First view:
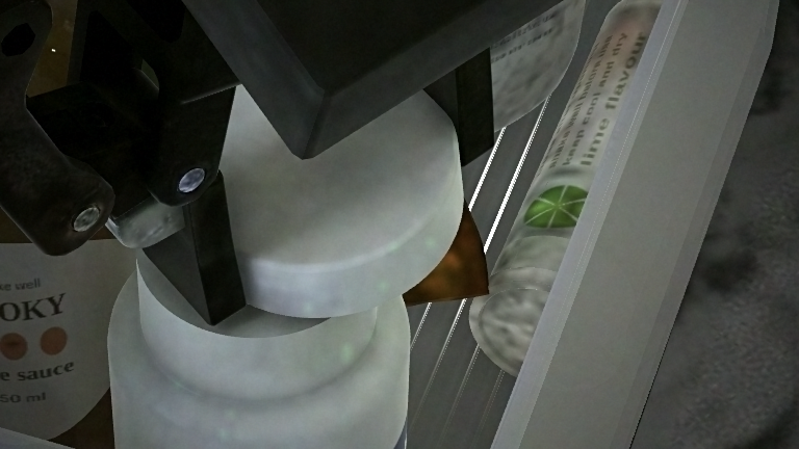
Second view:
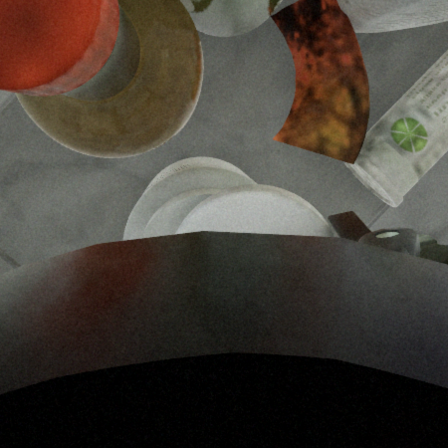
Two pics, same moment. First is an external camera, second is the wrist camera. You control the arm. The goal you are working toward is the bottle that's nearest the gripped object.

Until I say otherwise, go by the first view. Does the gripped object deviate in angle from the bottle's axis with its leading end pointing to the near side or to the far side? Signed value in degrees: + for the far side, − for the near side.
+3
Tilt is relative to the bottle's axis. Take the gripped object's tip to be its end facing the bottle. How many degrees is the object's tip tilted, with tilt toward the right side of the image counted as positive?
5°
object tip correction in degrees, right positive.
-5
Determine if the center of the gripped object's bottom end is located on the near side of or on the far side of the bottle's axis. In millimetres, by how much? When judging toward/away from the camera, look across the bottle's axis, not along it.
4.8 mm to the far side
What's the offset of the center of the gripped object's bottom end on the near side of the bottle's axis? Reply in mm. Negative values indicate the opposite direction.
-4.8
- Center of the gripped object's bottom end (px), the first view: (324, 205)
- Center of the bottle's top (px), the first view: (256, 243)
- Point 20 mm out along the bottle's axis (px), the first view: (254, 163)
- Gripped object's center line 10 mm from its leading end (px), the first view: (318, 168)
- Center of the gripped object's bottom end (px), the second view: (254, 269)
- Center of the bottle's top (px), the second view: (209, 266)
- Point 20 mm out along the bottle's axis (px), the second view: (211, 284)
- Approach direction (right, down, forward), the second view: [-0.11, -0.17, 0.98]
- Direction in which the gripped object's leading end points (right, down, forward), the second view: [0.00, -0.19, 0.98]
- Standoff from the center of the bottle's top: 3.8 mm
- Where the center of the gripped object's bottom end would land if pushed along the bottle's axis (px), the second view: (253, 266)
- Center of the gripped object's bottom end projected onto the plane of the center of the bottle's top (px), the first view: (324, 220)
